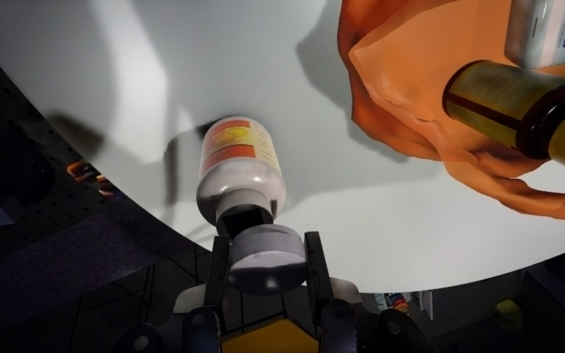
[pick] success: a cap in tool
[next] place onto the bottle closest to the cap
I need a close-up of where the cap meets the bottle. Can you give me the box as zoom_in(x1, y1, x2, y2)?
zoom_in(190, 150, 370, 330)
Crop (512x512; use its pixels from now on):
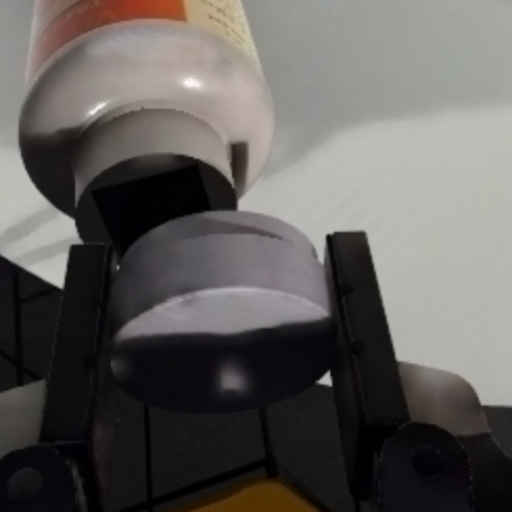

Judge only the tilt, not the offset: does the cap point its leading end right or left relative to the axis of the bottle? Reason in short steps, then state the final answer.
Leading end at x=219, y=274
10 mm back along its center line: x=222, y=323
If it were straight, that would be at x=226, y=319
The difference has a component of 4.4 px left
At about 5.86 px/mm, that's 4.4 / 5.86 = 0.8 mm
Its rear end leans asin(0.8 / 10) = 5° that way, so its leading end points right
=> Right

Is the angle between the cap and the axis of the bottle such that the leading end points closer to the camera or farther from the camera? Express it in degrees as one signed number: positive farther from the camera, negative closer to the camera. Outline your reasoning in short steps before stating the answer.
Leading end at x=219, y=274
10 mm back along its center line: x=222, y=323
If it were straight, that would be at x=226, y=319
The difference has a component of 4.0 px farther from the camera
At about 3.71 px/mm, that's 4.0 / 3.71 = 1.1 mm
Its rear end leans asin(1.1 / 10) = 6° that way, so its leading end points closer to the camera
=> -6

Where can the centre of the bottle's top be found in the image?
x=157, y=215

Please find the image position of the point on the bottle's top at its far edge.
x=166, y=270

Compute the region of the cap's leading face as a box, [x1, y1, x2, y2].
[117, 210, 318, 329]

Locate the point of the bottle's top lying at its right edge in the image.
x=238, y=203

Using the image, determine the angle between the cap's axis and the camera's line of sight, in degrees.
55

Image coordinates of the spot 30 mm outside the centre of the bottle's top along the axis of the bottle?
x=169, y=342

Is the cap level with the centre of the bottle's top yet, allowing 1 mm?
No

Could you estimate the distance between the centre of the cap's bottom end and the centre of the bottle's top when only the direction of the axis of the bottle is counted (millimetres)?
17.3

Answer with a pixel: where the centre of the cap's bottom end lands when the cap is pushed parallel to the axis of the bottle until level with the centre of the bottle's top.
x=208, y=207

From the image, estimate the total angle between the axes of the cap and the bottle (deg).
7
